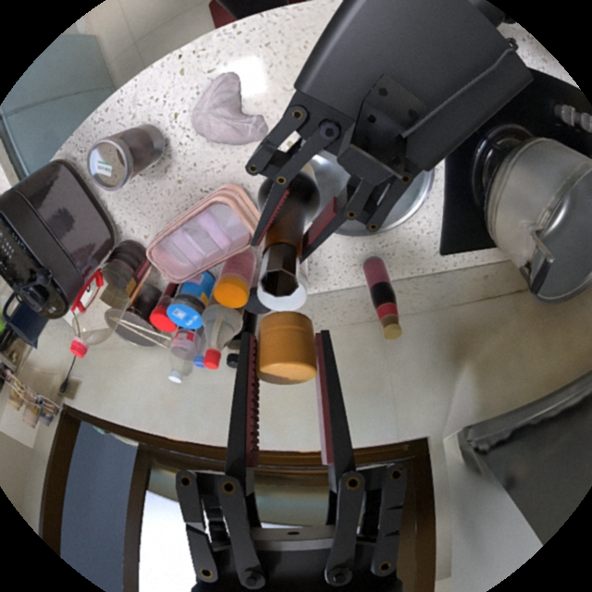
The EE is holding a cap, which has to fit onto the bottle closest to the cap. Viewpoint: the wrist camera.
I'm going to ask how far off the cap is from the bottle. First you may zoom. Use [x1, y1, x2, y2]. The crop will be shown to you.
[230, 250, 410, 430]
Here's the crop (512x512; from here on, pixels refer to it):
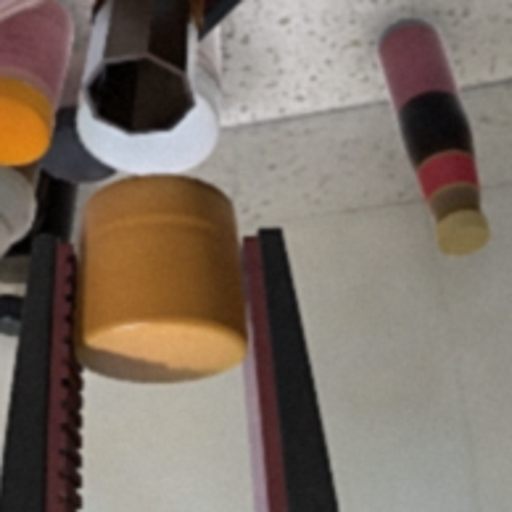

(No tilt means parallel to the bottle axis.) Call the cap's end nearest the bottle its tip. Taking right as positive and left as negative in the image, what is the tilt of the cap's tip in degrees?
-5°

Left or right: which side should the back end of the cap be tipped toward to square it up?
Left

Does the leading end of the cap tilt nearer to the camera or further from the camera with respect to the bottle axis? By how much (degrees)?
nearer, 4°

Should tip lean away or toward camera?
away

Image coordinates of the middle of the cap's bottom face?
x=157, y=217

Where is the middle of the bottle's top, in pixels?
x=138, y=97

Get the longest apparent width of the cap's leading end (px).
155 px

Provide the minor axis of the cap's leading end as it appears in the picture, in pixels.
82 px

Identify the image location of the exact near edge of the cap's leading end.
x=164, y=172

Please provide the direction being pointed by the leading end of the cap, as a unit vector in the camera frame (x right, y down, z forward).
[-0.05, -0.77, 0.63]

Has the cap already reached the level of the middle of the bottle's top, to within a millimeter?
no

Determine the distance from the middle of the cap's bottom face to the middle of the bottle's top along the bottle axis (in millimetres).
34 mm

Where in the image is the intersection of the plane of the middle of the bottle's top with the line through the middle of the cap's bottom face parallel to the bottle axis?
x=165, y=105
